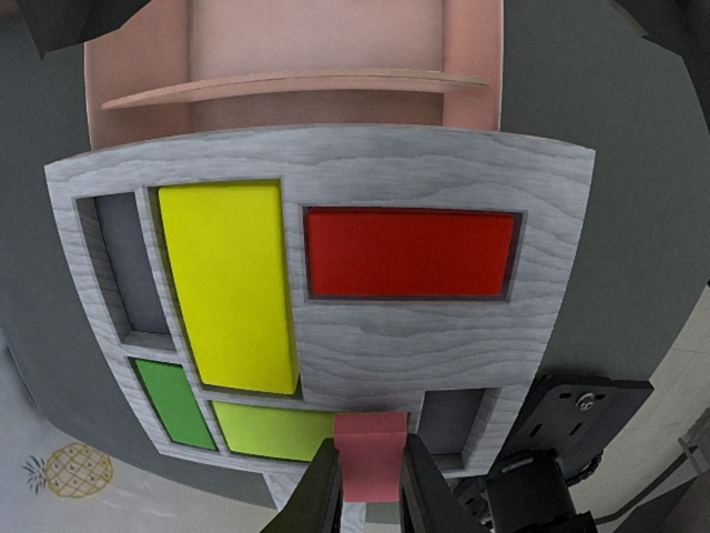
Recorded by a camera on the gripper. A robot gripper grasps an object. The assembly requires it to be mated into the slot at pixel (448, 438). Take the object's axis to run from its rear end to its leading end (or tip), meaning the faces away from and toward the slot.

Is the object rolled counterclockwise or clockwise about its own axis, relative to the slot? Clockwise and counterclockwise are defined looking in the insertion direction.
Counterclockwise
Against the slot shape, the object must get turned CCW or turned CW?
CW
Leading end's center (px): (370, 454)
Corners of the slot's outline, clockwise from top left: (424, 391), (500, 387), (465, 470), (406, 474)
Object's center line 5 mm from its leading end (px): (371, 467)
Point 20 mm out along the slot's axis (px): (458, 492)
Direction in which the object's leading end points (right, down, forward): [0.02, -0.44, 0.90]
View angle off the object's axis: 57°
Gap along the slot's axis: 3.2 mm
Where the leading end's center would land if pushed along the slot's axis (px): (370, 446)
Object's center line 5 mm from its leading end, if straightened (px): (370, 467)
